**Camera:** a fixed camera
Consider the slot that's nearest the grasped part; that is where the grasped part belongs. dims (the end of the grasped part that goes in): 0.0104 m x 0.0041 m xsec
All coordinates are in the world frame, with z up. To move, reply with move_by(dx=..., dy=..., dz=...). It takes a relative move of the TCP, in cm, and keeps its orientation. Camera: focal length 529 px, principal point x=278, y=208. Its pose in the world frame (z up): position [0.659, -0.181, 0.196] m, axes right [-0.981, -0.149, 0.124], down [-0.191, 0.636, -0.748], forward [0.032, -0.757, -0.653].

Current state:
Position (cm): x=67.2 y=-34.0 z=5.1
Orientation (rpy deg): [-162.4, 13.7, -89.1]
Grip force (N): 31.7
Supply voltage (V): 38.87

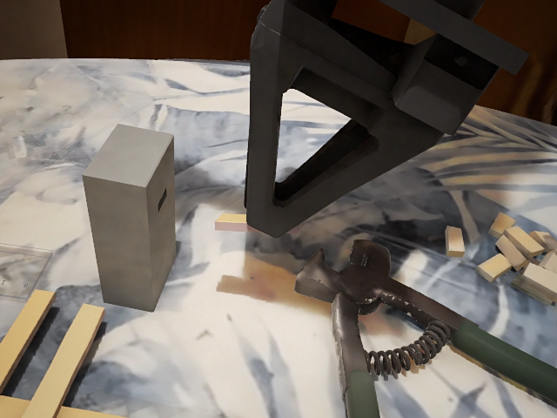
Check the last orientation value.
[-162.4, 13.7, -89.1]

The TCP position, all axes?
x=67.2 y=-34.0 z=5.1
